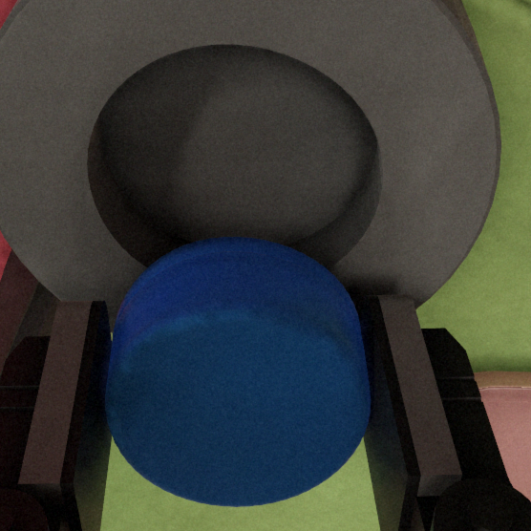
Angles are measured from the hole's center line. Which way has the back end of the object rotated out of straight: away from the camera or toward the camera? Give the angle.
Toward the camera, 8°
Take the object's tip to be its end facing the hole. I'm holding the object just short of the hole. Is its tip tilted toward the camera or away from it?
Away from the camera.
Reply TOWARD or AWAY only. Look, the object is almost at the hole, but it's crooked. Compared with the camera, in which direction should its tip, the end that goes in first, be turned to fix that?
TOWARD
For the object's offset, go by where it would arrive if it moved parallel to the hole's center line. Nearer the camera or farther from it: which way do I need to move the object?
Nearer the camera.
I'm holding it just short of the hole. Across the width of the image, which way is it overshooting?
To the right.
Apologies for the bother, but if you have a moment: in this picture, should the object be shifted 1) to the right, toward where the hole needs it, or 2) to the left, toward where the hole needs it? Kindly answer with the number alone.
2
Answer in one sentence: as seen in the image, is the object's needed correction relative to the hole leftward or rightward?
Its needed correction is leftward.
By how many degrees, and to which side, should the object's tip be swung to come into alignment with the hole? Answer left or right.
3 degrees, right
